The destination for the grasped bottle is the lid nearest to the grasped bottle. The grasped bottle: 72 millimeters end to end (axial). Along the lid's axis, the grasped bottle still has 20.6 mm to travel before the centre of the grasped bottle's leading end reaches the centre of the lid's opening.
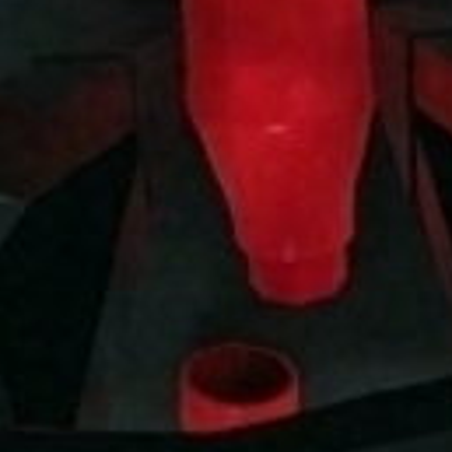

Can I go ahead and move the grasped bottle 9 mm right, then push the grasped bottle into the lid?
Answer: No. That move goes the wrong way. Swing the grasped bottle's back end 8° right, pivoting on its leading end. Shift the grasped bottle 9 mm left. Then guide it straight in.
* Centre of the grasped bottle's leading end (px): (298, 279)
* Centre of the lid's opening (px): (239, 374)
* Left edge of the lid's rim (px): (189, 369)
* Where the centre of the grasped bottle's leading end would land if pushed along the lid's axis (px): (291, 375)
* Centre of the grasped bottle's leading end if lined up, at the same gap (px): (244, 277)
